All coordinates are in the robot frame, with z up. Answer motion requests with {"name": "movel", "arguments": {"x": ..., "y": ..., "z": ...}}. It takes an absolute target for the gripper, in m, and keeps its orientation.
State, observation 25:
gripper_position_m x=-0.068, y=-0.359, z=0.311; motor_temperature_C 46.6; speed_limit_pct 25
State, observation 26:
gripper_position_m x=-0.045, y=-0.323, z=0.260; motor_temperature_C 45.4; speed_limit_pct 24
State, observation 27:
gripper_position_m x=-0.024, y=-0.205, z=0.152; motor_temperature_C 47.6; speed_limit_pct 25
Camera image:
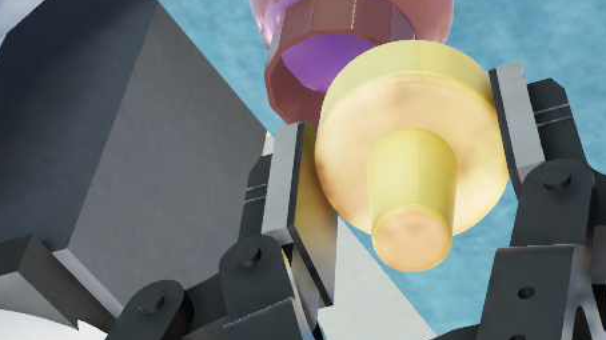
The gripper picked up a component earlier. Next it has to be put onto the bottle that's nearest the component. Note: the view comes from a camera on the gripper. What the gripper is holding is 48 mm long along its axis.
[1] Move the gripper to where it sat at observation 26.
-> {"name": "movel", "arguments": {"x": -0.045, "y": -0.323, "z": 0.260}}
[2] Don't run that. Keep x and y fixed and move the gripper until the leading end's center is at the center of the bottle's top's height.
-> {"name": "movel", "arguments": {"x": -0.024, "y": -0.205, "z": 0.142}}
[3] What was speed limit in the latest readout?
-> 25%
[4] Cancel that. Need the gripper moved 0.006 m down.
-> {"name": "movel", "arguments": {"x": -0.024, "y": -0.205, "z": 0.146}}
